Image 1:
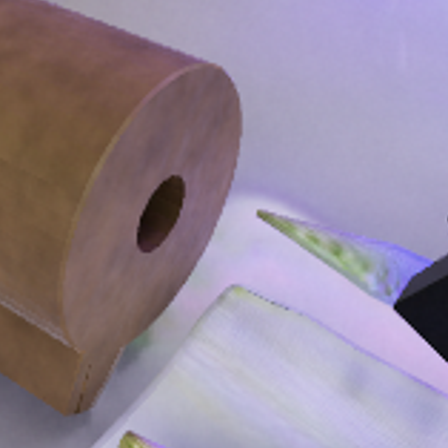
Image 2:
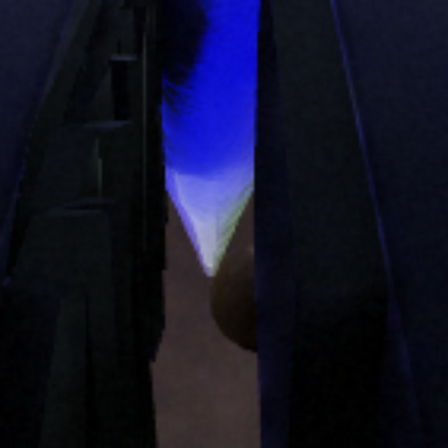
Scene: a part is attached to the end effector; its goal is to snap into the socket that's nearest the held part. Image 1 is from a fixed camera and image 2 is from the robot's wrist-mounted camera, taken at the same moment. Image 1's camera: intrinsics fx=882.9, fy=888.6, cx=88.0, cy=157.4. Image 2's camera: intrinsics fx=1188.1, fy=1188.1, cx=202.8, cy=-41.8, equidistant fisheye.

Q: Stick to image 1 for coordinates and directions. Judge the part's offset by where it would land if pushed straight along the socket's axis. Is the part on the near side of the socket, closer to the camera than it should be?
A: No

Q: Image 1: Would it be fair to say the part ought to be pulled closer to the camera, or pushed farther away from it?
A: pulled

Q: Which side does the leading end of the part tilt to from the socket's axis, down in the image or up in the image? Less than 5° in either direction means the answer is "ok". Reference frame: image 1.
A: ok

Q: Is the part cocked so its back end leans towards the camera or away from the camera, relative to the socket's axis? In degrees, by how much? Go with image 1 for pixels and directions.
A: Away, 2°

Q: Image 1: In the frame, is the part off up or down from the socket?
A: up

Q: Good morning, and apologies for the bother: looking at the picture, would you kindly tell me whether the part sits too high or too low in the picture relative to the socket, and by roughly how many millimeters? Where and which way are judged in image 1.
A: Too high, by 7 mm

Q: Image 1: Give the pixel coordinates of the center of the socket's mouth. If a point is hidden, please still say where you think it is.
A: (161, 214)

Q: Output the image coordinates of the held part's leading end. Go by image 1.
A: (257, 212)

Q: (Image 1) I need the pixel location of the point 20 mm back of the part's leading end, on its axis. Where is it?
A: (382, 270)

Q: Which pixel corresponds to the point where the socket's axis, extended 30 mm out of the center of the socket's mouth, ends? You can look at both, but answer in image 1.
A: (337, 301)

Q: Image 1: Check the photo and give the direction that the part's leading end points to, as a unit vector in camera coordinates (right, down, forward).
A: [-0.79, -0.38, 0.47]

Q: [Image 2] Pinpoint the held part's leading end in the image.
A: (210, 271)

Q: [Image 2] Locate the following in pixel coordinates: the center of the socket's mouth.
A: (269, 298)

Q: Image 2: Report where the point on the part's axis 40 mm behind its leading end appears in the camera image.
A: (208, 24)

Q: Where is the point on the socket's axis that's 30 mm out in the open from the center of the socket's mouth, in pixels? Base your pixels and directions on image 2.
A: (288, 164)

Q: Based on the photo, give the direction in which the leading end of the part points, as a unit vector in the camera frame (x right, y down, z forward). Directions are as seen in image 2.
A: [0.01, 0.65, 0.76]

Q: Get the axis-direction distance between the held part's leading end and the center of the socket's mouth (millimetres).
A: 13 mm

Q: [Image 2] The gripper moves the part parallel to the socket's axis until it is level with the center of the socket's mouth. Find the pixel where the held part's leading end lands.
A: (209, 320)

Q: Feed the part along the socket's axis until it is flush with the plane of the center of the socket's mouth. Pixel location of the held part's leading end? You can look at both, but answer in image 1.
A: (185, 179)

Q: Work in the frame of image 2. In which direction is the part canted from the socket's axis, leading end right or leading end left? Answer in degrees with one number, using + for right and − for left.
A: 1
